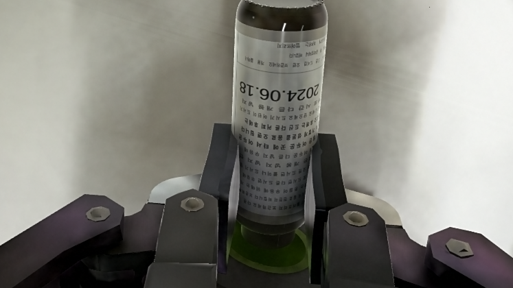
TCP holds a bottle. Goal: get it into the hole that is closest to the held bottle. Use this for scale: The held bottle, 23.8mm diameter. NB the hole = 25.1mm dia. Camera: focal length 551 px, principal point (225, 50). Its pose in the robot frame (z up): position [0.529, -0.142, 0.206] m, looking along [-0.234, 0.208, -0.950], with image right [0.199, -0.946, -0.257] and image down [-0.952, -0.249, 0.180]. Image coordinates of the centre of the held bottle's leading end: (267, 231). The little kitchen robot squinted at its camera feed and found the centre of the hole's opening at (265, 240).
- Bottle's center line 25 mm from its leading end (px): (272, 157)
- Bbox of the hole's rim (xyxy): [224, 216, 305, 267]
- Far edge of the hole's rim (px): (270, 219)
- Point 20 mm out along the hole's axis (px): (279, 181)
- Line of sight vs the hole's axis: 59°
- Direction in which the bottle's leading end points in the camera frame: [-0.03, 0.95, 0.32]
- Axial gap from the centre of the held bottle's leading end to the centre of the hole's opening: 4 mm
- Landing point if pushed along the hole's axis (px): (265, 243)

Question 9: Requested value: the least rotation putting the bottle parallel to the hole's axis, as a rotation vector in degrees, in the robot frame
[0, 8, -8]

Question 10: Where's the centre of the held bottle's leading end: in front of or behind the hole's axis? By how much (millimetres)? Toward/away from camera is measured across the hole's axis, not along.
2 mm in front

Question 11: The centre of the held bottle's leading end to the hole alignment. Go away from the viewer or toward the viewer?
Away

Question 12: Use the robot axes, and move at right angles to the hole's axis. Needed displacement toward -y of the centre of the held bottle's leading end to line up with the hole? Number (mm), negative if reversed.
0

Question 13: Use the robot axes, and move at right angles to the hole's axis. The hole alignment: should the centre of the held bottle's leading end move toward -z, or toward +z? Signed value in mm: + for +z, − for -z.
-2

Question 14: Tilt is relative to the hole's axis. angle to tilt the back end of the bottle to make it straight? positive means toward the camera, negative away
-7°

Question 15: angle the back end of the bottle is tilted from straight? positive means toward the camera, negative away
+7°

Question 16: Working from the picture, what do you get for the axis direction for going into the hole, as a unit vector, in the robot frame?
[-1.00, 0.00, 0.00]

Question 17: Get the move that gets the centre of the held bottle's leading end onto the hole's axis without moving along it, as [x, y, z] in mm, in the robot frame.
[0.0, 0.3, -1.5]

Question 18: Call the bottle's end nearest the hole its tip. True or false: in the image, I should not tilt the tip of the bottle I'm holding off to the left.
False

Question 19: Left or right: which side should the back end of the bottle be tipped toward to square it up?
Right
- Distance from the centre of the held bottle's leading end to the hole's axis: 2 mm
